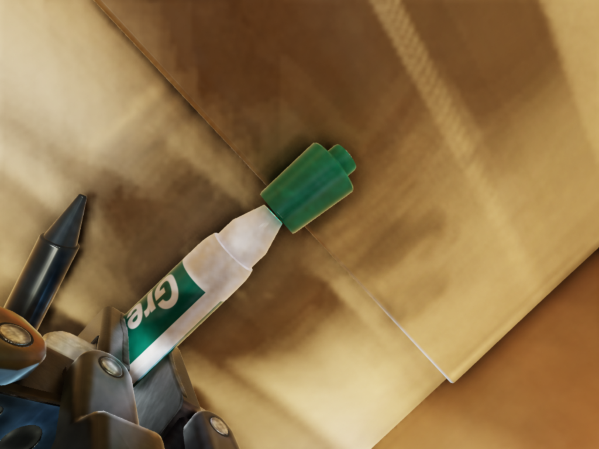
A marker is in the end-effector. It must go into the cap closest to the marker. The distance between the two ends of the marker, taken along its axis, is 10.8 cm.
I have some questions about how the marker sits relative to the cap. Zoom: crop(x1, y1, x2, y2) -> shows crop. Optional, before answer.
crop(120, 140, 330, 350)
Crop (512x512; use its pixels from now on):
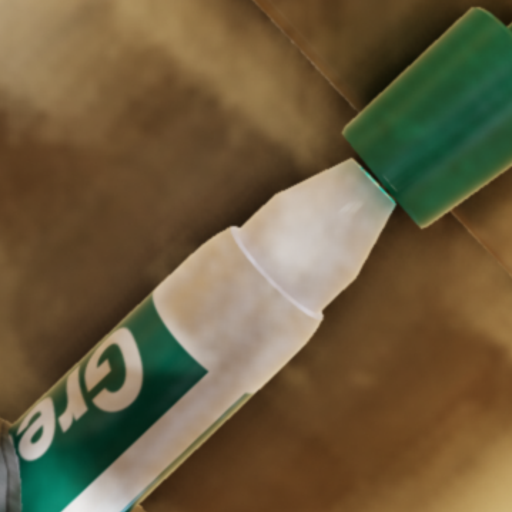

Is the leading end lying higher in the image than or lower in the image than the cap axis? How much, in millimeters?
0.6 mm higher

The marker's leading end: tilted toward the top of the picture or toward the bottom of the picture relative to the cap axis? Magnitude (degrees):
4.1° up

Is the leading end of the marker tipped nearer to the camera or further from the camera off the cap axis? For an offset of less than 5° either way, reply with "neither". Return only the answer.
neither

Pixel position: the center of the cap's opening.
(381, 180)

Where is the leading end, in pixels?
(373, 181)

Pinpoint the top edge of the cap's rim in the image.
(344, 135)

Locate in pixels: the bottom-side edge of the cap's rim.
(418, 225)

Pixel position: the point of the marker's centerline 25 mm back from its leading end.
(228, 319)

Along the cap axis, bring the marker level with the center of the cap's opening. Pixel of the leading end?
(378, 177)

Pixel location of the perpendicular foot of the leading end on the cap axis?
(377, 184)
